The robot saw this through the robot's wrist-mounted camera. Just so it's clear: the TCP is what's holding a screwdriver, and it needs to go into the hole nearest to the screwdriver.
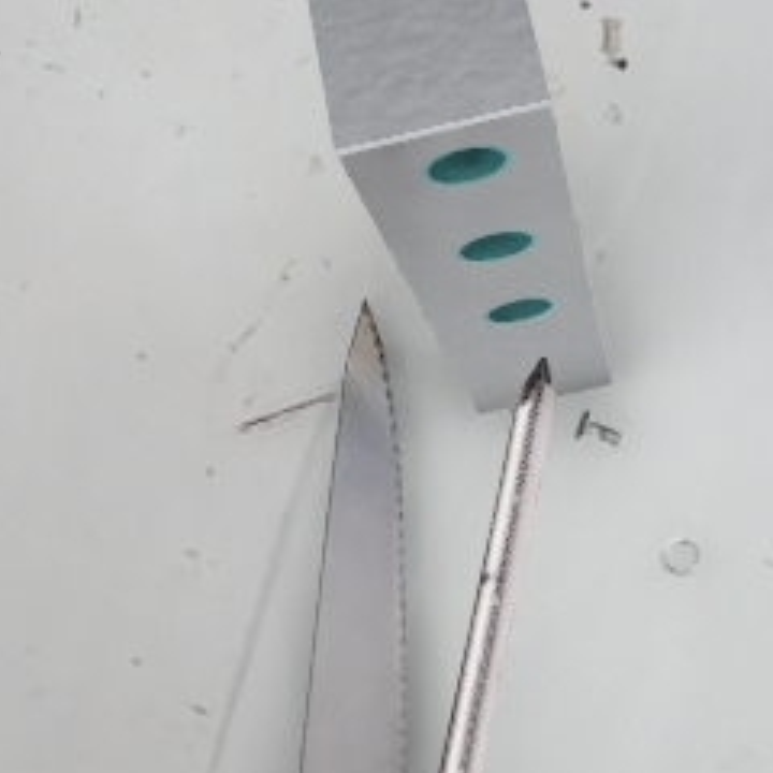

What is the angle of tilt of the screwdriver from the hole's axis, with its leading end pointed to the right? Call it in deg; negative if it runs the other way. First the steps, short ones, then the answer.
Leading end at (544, 358)
30 mm back along its center line: (492, 609)
If it were straight, that would be at (598, 607)
The difference has a component of 103.7 px to the left
At about 8.86 px/mm, that's 103.7 / 8.86 = 11.7 mm
Its tail end leans asin(11.7 / 30) = 23° that way, so its leading end points to the right
So: +23
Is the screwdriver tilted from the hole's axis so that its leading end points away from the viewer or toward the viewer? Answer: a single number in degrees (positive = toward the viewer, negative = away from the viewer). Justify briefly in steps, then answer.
If it were straight, the screwdriver would be seen about 73° from end-on
It's seen about 75° from end-on
Its tail end leans 75 - 73 = 2° away from the viewer, so its leading end points toward the viewer
So: +2
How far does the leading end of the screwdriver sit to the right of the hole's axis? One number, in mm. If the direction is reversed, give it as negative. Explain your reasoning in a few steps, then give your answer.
Leading end at (544, 358), hole at (496, 246)
Gap along the axis ≈ 14.8 mm
Pushed straight in, it lands at (519, 243)
Its miss has a component of 23.1 px to the right
Scale that way ≈ 8.34 px/mm
Offset = 23.1 / 8.34 = 2.8 mm
So: +2.8
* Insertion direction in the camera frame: [-0.18, -0.93, 0.33]
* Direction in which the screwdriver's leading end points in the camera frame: [0.21, -0.94, 0.27]
